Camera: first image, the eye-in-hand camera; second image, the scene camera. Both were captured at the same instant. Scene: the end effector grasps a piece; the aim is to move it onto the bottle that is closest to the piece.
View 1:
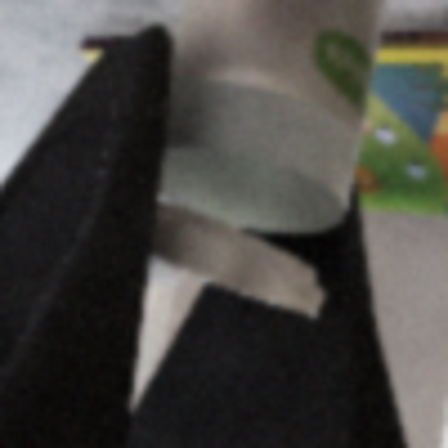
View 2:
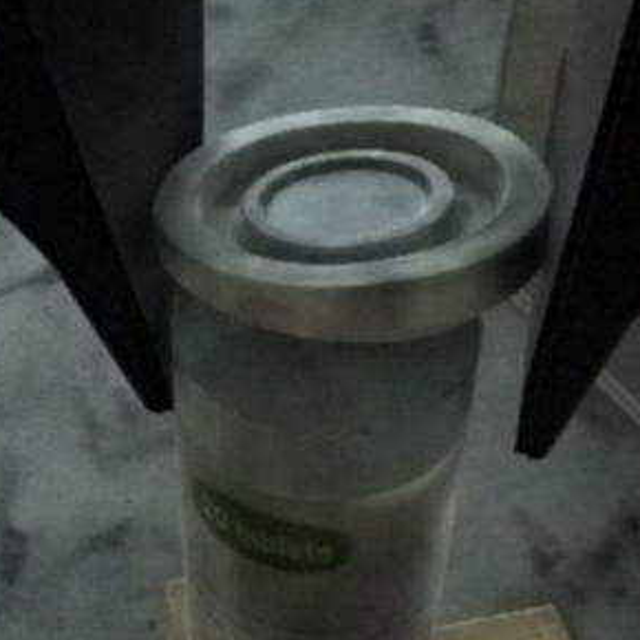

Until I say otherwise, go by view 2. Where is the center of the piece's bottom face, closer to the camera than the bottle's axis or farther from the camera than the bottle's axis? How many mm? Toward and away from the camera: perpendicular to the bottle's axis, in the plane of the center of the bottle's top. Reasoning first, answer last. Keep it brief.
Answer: View 2: leading end at [349, 252], bottle at [325, 316]
View 1: leading end at [205, 227], bottle at [240, 194]
Let g be the gap along the axis, d the offset away from view 2's camera, and s the offset to the right in view 2
s ≈ 1.8 mm
In view 2 it looks 5.9 mm out along the axis: 0.68 g + 0.73 d - 0.01 s = 5.9
In view 1 it looks 5.3 mm out along the axis: 0.94 g + 0.28 d - 0.2 s = 5.3
Solving: g = 5.0 mm, d = 3.5 mm
Final answer: farther, 3.5 mm

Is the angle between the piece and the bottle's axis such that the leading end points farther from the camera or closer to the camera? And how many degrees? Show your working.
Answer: If it were straight, the piece would be seen about 45° from end-on
It's seen about 58° from end-on
Its rear end leans 58 - 45 = 13° farther from the camera, so its leading end points closer to the camera
Final answer: closer, 13°
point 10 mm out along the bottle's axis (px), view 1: [222, 265]
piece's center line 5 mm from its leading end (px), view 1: [191, 263]
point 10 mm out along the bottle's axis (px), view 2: [329, 237]
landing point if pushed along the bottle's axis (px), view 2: [346, 291]
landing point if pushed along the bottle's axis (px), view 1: [214, 192]

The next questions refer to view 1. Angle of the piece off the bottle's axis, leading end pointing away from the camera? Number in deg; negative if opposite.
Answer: -11

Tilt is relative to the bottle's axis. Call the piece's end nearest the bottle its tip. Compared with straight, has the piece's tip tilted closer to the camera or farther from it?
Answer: Closer to the camera.

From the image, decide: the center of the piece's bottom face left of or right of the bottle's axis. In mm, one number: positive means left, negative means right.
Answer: 3.4

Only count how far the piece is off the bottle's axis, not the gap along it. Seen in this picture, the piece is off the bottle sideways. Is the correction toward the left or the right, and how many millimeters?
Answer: Toward the right, 3.4 mm
